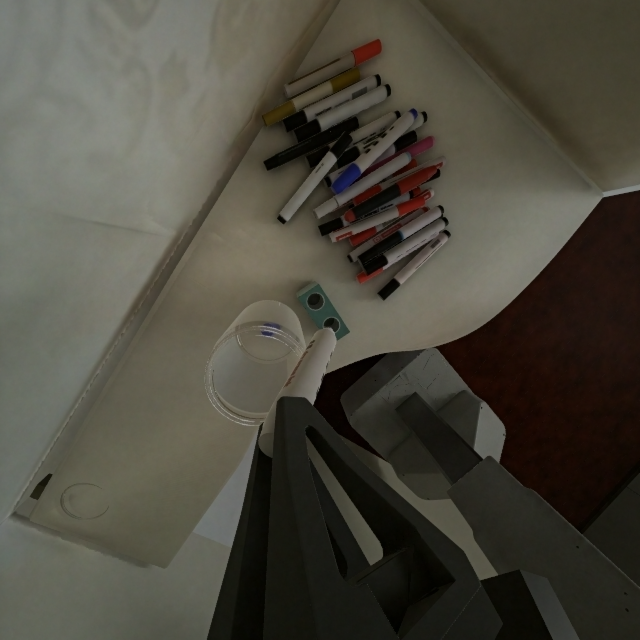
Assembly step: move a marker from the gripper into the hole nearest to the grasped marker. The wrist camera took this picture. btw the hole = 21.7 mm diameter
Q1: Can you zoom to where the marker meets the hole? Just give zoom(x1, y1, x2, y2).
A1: zoom(270, 260, 370, 360)
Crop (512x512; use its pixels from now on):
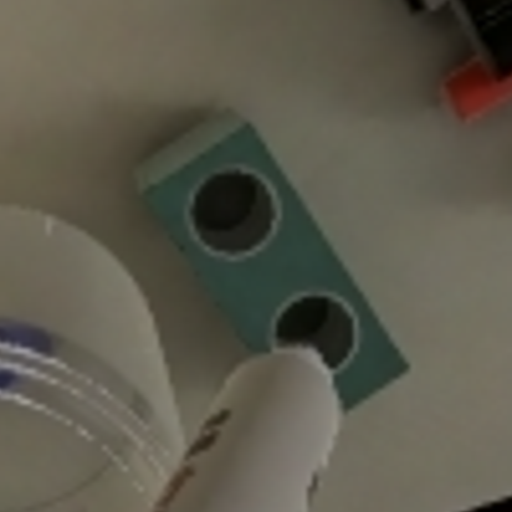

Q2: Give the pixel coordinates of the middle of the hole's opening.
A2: (233, 212)

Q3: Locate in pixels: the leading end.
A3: (309, 349)

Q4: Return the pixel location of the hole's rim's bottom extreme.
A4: (233, 254)

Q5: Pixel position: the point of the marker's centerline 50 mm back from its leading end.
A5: (240, 492)

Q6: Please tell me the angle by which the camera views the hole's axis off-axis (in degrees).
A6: 11°

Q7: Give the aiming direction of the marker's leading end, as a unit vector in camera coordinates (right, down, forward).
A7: [0.21, -0.33, 0.92]

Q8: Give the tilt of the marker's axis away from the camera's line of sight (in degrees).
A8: 23°

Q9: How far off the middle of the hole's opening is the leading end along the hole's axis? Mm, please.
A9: Hard to tell from nearly end-on: roughly 130 to 166 mm. A look from the side would help.

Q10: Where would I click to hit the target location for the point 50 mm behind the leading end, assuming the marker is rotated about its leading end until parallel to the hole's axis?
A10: (377, 447)

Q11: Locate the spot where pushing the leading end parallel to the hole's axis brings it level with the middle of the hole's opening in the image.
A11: (218, 215)

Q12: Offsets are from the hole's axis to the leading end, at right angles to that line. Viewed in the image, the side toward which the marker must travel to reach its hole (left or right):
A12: Right

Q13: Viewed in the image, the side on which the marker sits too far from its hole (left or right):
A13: Left

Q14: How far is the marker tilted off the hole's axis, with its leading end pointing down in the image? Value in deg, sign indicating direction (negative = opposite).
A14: -7

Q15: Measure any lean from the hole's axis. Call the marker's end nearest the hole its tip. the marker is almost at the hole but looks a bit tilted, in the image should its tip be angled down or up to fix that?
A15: its tip should be angled down.
